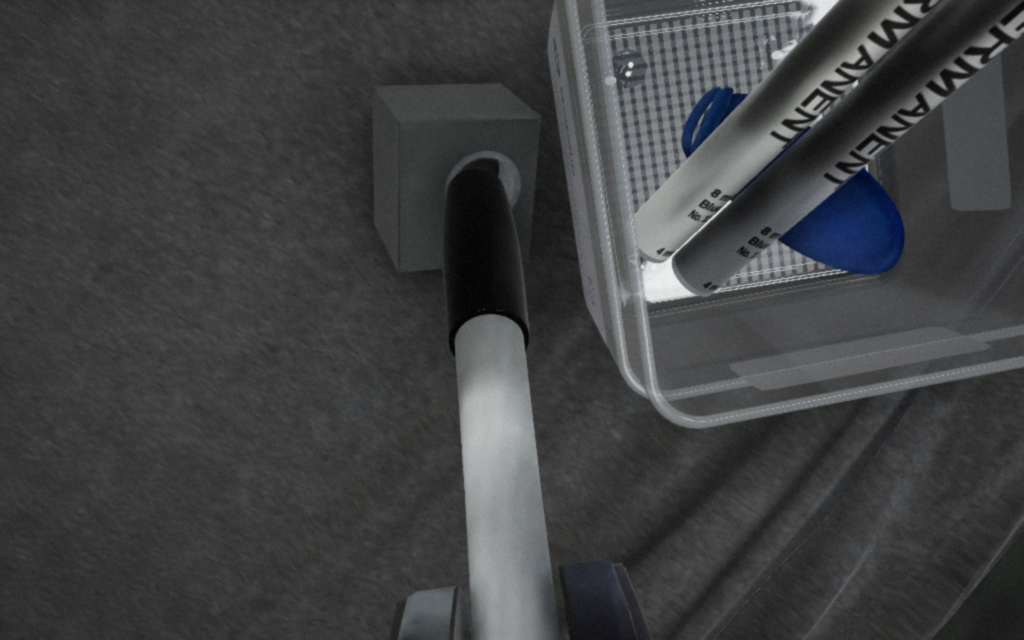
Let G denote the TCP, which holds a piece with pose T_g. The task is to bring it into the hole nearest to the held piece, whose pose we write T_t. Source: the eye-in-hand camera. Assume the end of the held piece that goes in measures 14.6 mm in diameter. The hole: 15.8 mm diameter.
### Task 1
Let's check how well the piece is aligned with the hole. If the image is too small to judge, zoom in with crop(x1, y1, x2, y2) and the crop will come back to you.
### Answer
crop(320, 50, 590, 320)
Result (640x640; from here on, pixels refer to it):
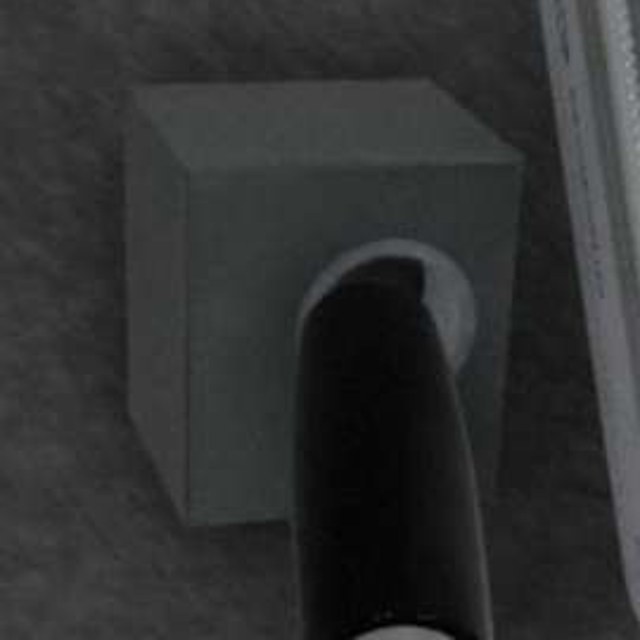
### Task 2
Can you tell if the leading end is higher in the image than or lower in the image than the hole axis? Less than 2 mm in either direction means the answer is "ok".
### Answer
Higher
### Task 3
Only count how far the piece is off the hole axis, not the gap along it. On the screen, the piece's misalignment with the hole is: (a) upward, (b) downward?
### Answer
(a) upward
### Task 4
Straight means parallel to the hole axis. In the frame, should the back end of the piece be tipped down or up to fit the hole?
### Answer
up
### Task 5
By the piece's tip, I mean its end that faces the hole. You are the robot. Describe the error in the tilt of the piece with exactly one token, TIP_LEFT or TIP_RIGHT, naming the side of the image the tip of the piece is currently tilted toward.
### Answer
TIP_RIGHT
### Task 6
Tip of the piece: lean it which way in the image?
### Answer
Left
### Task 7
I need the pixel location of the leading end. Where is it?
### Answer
(368, 335)
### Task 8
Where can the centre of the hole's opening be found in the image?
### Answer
(386, 330)
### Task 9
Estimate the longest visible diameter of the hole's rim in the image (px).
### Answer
157 px
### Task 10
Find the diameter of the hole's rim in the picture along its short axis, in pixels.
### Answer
139 px
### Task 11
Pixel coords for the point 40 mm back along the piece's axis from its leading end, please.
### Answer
(392, 592)
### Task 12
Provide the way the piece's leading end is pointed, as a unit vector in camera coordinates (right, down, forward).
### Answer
[-0.08, -0.62, 0.78]
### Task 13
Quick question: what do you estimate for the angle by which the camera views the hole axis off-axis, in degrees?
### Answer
28°
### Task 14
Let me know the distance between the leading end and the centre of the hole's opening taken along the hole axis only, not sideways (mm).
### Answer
12.7 mm
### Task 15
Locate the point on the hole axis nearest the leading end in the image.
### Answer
(426, 378)
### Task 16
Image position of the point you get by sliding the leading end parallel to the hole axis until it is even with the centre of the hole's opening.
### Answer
(331, 288)
